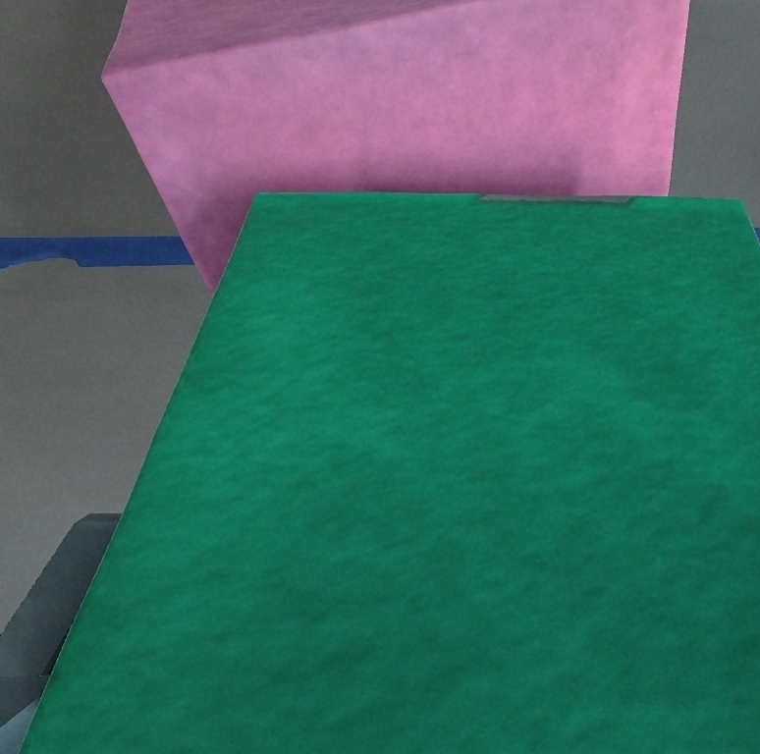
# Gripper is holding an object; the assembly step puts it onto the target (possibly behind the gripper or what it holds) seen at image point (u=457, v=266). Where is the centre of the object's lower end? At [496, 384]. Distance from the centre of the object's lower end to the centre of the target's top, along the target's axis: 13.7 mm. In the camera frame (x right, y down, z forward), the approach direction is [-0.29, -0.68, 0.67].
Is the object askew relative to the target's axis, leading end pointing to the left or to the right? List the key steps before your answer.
Leading end at [496, 384]
30 mm back along its center line: [510, 627]
If it were straight, that would be at [589, 612]
The difference has a component of 78.6 px to the left
At about 11.11 px/mm, that's 78.6 / 11.11 = 7.1 mm
Its tail end leans asin(7.1 / 30) = 14° that way, so its leading end points to the right
Answer: Right
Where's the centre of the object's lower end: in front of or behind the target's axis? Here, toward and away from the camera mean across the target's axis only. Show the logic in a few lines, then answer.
Leading end at [496, 384], target at [457, 266]
Gap along the axis ≈ 13.7 mm
Pushed straight on, it lands at [467, 313]
Its miss has a component of 47.1 px away from the viewer
Scale that way ≈ 5.98 px/mm
Offset = 47.1 / 5.98 = 7.9 mm
Answer: Behind
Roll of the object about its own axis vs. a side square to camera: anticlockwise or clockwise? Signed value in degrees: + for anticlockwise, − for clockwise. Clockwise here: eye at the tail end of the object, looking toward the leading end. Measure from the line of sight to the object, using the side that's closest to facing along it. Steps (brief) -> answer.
Across its leading end, its midline runs from [298, 385] to [687, 383]
Square to the camera, that would run from [301, 395] to [690, 373]
So it's rolled about 4° clockwise
Answer: -4
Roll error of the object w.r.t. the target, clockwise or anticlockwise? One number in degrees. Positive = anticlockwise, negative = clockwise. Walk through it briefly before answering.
Across its leading end, its midline runs from [298, 385] to [687, 383]
Matched to the target, that would run from [304, 402] to [691, 366]
So it's rolled about 7° clockwise
Answer: -7
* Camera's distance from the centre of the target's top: 8.6 cm
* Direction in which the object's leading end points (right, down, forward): [-0.05, -0.72, 0.69]
